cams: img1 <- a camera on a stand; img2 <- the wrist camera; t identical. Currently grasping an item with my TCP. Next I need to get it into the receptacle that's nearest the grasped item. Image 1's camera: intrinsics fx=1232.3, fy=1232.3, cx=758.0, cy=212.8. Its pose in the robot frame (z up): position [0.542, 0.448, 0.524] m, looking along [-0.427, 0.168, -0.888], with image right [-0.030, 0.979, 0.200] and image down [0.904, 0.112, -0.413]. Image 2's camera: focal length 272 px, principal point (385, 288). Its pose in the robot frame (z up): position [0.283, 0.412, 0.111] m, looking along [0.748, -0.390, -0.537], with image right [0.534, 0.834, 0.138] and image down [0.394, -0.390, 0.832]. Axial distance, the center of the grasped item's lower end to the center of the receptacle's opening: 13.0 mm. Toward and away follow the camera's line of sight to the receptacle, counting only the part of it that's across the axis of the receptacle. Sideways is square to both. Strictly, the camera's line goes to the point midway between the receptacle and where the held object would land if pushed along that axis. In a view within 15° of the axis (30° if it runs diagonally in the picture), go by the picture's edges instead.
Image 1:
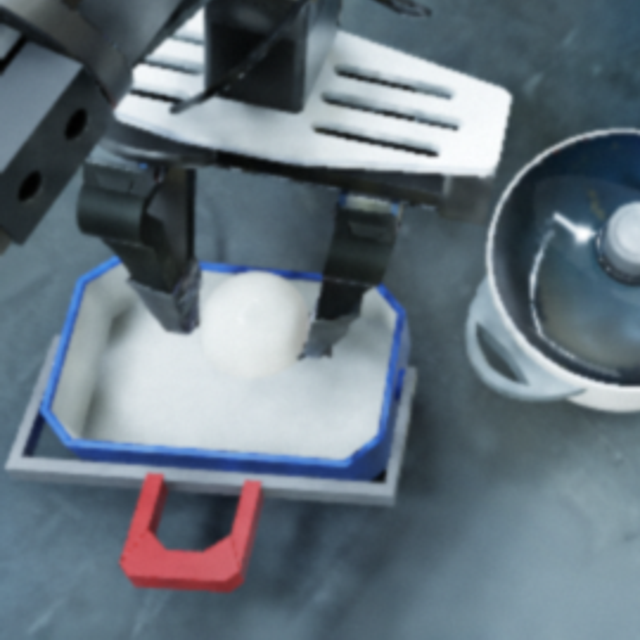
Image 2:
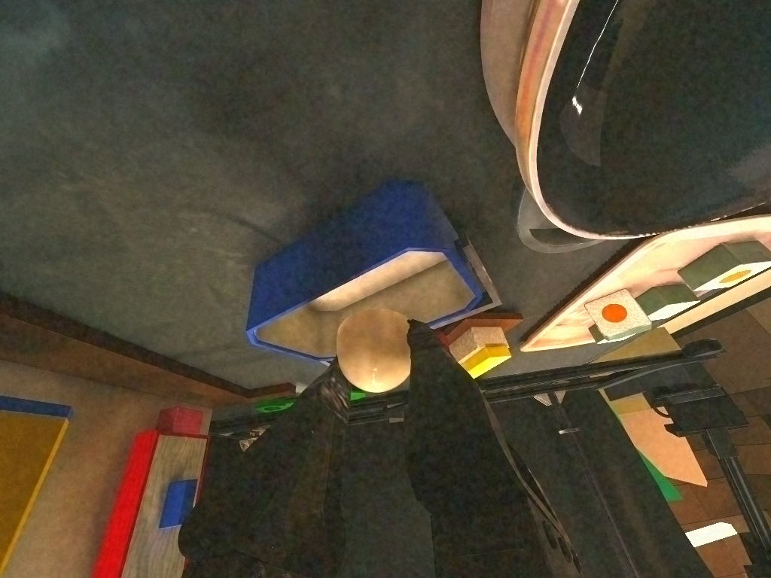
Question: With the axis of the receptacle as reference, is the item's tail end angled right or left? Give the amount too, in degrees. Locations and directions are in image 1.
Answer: Right, 14°
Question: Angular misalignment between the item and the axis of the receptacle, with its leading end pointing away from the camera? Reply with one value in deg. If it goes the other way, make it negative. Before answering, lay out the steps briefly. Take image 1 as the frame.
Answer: Leading end at (255, 337)
20 mm back along its center line: (254, 305)
If it were straight, that would be at (246, 319)
The difference has a component of 10.0 px away from the camera
At about 2.57 px/mm, that's 10.0 / 2.57 = 3.9 mm
Its tail end leans asin(3.9 / 20) = 11° that way, so its leading end points toward the camera
Answer: -11
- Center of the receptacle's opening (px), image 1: (230, 358)
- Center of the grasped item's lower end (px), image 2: (376, 334)
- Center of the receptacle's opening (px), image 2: (364, 321)
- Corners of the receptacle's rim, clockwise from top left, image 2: (239, 338), (433, 239), (483, 305), (329, 363)
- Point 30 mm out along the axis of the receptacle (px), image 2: (369, 375)
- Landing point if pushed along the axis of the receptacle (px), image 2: (373, 312)
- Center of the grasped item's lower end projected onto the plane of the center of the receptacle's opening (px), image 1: (260, 348)
